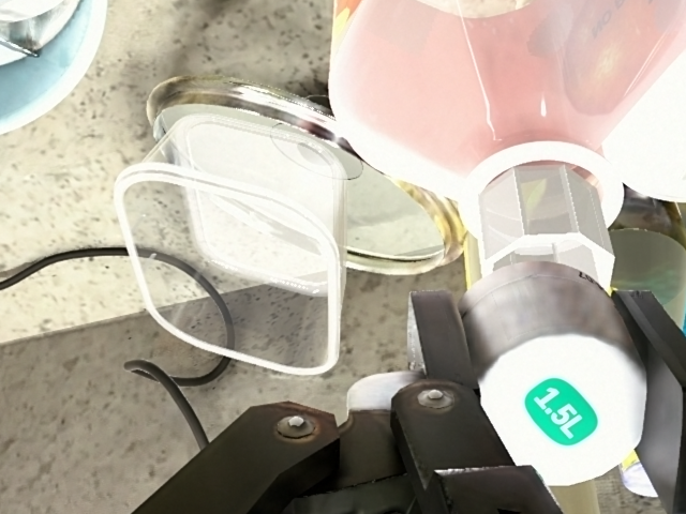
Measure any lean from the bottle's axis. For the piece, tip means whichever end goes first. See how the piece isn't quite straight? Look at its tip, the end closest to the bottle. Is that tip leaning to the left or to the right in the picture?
Left

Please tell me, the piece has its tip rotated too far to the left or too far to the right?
Too far to the left.

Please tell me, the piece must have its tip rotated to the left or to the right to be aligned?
To the right.

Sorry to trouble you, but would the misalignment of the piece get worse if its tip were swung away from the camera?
Yes

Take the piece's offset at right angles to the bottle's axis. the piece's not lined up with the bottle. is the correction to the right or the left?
to the right
